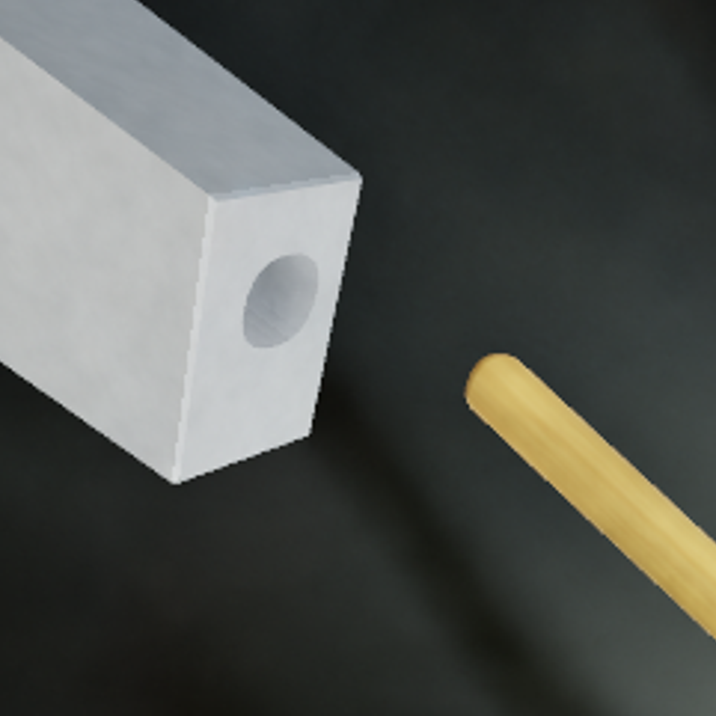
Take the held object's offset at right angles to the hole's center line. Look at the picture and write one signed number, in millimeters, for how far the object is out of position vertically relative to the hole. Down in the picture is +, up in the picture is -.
-6.7 mm
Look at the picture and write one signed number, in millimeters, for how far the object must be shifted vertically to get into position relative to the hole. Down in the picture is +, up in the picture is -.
+6.7 mm
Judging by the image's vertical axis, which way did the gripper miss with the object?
Up
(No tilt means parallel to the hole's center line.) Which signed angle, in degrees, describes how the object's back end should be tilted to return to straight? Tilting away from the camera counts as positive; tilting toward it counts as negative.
+8°
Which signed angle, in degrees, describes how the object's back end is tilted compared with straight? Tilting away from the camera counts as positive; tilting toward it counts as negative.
-8°
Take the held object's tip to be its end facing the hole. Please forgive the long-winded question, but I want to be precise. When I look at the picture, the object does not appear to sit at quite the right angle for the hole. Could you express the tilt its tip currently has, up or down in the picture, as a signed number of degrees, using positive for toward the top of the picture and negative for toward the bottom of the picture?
+6°
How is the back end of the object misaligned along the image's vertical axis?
Tilted down
